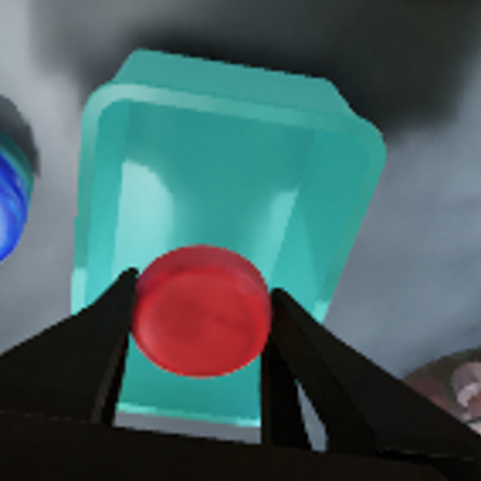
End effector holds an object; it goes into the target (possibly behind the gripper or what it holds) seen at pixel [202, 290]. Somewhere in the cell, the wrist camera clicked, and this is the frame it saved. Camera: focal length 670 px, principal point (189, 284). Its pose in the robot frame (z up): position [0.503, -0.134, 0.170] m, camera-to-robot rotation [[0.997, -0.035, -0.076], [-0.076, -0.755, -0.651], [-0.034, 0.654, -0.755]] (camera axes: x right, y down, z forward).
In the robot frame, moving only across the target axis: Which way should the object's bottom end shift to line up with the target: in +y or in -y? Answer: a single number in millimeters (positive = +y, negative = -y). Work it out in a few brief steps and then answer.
Move right ≈ 0.2 mm, along [1.00, -0.09, 0.00]
Move away from the camera ≈ 0.6 mm, along [-0.09, -1.00, 0.00]
y: 0.2 × -0.09 + 0.6 × -1.0 = -0.6 mm
Answer: -0.6

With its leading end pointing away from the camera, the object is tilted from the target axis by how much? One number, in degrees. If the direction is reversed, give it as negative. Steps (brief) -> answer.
Leading end at (201, 302)
10 mm back along its center line: (200, 326)
If it were straight, that would be at (200, 330)
The difference has a component of 3.3 px towards the camera
At about 2.91 px/mm, that's 3.3 / 2.91 = 1.1 mm
Its rear end leans asin(1.1 / 10) = 6° that way, so its leading end points away from the camera
Answer: 6

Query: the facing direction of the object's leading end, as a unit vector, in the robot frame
[-0.02, -0.11, -0.99]

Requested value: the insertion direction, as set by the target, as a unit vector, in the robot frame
[0.00, 0.00, -1.00]

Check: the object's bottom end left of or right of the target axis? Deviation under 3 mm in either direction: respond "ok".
ok
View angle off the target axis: 41°
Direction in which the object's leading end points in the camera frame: [0.02, -0.57, 0.82]
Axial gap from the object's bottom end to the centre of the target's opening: 5.5 mm
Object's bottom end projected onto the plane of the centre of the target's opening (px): (201, 288)
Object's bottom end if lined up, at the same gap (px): (201, 304)
